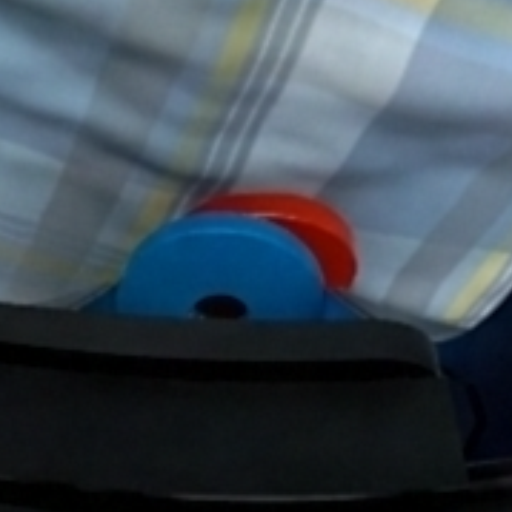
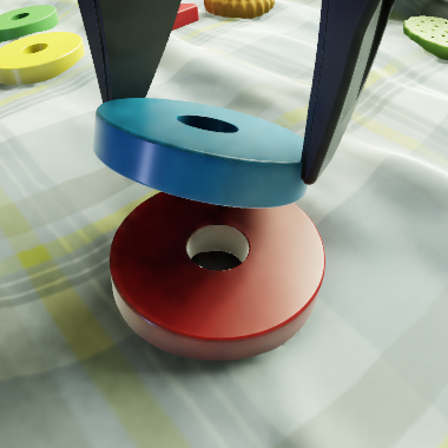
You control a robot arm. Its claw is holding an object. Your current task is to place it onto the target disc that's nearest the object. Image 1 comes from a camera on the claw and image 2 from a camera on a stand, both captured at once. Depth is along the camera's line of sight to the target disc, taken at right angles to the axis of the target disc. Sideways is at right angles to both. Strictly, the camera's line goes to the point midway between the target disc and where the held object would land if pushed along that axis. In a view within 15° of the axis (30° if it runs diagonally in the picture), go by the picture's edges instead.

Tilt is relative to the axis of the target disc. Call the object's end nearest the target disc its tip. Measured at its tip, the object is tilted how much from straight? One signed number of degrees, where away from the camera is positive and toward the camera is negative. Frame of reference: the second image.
-18°
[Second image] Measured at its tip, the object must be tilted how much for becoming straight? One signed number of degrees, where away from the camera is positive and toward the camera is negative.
+18°
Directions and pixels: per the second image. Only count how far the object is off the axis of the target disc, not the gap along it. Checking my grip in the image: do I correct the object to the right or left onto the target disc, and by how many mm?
Right, 4 mm
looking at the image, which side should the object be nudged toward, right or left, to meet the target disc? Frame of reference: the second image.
right
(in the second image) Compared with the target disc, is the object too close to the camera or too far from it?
Too far
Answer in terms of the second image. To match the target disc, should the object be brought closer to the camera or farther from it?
Closer
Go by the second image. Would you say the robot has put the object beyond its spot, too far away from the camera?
Yes
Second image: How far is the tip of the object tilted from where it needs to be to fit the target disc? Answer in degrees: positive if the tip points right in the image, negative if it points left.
-12°
